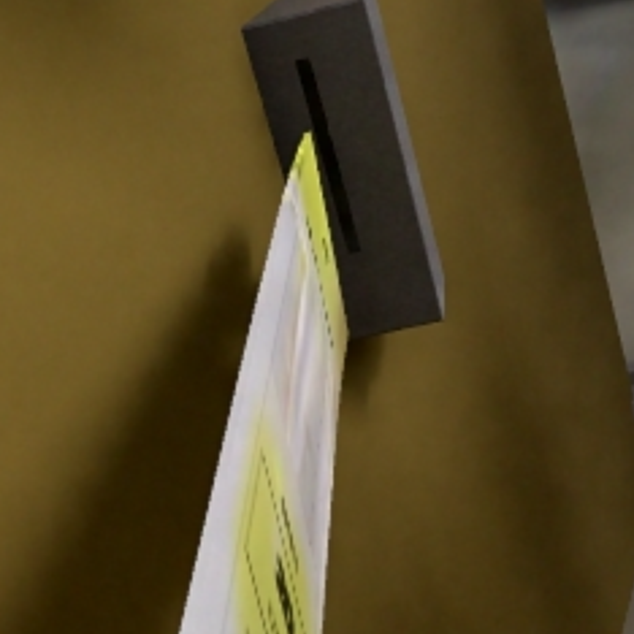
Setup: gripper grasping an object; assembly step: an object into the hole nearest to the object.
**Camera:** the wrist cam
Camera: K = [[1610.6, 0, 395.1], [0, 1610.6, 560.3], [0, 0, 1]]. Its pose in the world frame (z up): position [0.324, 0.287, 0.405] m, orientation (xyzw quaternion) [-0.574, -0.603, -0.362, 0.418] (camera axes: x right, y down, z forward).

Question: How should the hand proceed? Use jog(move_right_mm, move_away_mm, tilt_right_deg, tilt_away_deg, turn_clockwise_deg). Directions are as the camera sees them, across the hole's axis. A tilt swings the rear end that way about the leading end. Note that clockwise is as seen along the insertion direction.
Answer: jog(-2.0, -7.1, -1, 7, -4)
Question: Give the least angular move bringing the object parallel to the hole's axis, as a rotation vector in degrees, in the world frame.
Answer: [2, 3, 6]
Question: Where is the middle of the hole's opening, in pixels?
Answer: (329, 159)
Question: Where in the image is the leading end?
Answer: (327, 236)
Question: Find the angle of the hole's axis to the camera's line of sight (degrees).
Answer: 18°
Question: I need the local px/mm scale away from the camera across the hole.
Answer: 5.1
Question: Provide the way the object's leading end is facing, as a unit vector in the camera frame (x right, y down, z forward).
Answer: [-0.01, -0.43, 0.90]
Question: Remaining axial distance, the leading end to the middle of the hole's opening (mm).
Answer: 21.1 mm
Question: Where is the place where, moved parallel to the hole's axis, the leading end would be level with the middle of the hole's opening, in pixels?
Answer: (333, 196)
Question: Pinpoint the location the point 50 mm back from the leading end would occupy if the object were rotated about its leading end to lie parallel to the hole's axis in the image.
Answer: (307, 352)
